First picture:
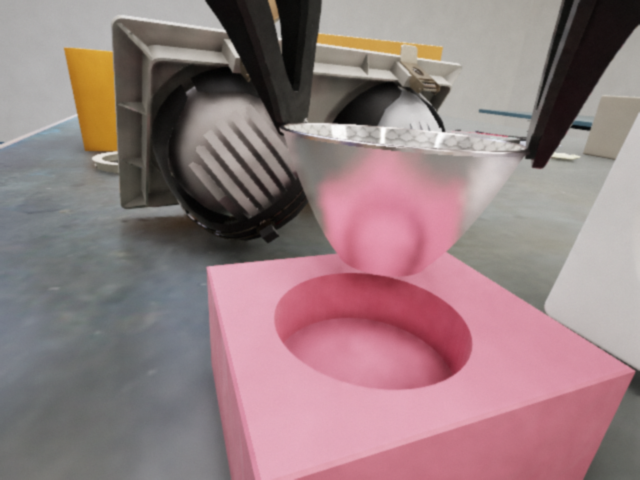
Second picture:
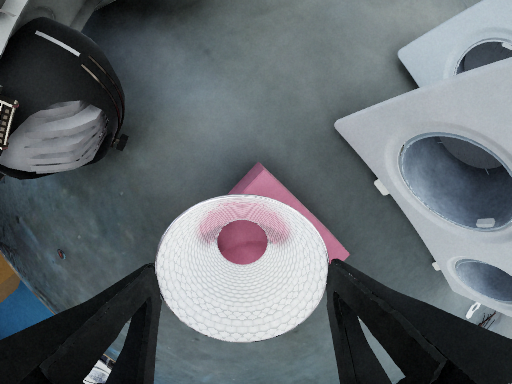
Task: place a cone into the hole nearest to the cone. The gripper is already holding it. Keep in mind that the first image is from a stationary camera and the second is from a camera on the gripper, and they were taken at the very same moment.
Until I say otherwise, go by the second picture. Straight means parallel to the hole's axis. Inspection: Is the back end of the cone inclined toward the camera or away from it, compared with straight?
The back end is inclined 2.0° toward the camera.
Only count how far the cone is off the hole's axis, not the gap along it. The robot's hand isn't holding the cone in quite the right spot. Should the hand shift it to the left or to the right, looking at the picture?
It should shift it to the right.
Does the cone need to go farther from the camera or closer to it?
Farther from the camera, by 28.8 mm.
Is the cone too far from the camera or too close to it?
Too close to the camera, by 28.8 mm.
